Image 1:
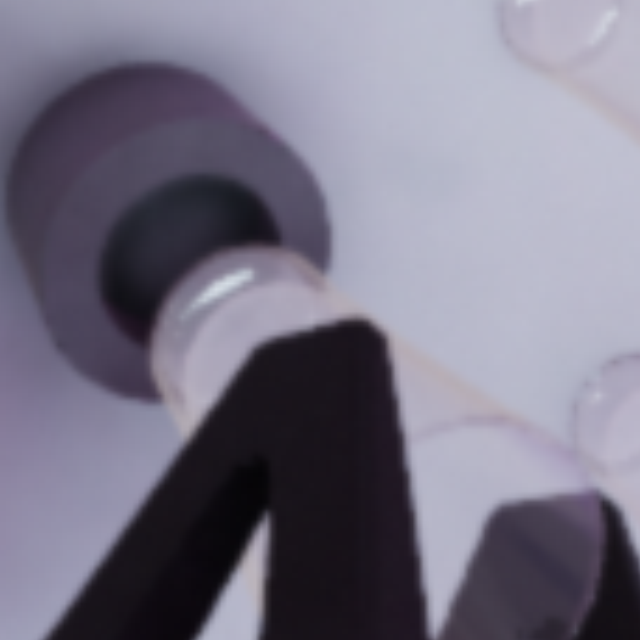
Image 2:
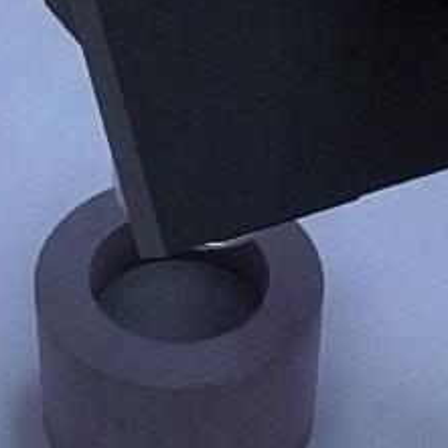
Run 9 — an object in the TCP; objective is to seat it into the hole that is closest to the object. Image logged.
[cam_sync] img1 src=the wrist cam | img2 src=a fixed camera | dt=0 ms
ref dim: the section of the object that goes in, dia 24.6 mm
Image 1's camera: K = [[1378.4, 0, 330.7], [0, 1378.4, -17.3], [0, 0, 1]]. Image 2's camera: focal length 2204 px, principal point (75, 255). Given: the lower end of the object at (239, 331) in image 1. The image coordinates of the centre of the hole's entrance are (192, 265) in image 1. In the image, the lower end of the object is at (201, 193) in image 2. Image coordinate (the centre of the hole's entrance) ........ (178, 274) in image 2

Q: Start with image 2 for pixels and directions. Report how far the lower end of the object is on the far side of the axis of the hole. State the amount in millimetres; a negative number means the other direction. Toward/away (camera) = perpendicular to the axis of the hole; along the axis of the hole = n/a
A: 0.7
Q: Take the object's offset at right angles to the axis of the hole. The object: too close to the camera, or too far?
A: Too far
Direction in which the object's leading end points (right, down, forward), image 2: [0.02, 0.72, 0.70]
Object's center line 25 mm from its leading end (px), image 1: (318, 428)
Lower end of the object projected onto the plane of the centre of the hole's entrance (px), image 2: (200, 271)
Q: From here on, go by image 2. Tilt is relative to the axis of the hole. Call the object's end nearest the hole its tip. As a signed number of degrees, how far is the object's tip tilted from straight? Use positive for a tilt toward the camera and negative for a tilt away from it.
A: +2°
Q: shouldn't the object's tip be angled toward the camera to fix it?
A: no
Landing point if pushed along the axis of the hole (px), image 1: (204, 281)
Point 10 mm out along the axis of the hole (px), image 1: (213, 295)
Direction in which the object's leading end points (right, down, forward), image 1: [-0.40, -0.20, 0.89]
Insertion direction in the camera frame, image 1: [-0.37, -0.20, 0.91]
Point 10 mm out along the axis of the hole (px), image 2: (178, 224)
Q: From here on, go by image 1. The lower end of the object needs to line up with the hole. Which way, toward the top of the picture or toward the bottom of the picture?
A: Up
